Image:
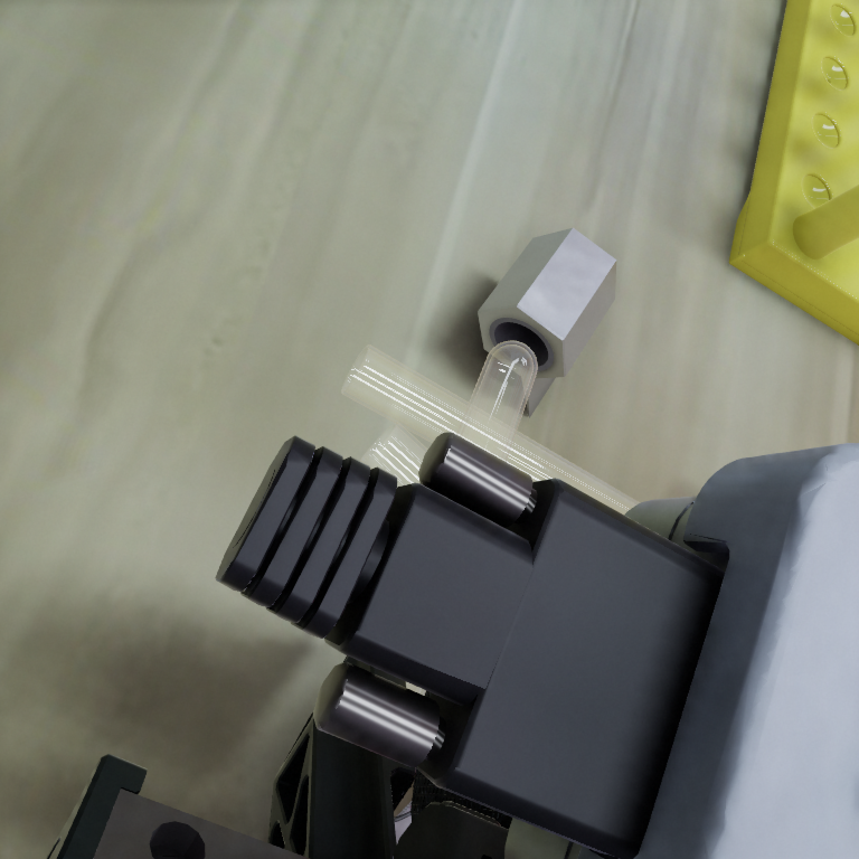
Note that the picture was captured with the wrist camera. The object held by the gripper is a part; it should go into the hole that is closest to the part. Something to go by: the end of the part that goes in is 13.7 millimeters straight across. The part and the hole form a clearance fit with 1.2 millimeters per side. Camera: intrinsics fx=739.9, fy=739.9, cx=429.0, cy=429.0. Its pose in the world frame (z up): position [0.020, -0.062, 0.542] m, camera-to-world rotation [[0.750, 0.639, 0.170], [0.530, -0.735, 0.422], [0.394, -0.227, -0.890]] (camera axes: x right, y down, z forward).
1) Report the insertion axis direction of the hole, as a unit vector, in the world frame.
[0.00, 1.00, 0.00]
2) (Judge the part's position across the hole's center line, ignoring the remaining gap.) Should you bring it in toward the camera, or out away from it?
Out away from it
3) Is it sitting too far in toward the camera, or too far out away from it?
Too far in toward the camera
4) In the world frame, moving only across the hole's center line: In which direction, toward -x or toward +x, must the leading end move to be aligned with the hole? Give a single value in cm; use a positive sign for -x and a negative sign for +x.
-0.05
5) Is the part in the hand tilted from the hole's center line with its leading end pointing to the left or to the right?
left
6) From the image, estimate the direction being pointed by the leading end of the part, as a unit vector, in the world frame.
[-0.22, 0.98, 0.00]
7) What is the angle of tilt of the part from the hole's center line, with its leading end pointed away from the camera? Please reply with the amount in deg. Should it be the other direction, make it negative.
-3
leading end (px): (519, 345)
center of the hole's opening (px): (520, 345)
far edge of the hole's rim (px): (511, 358)
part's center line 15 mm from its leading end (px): (501, 393)
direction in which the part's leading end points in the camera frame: [0.35, -0.86, 0.38]
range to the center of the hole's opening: 19.9 cm
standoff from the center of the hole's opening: 0.11 cm
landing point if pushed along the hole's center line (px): (521, 342)
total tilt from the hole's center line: 13°
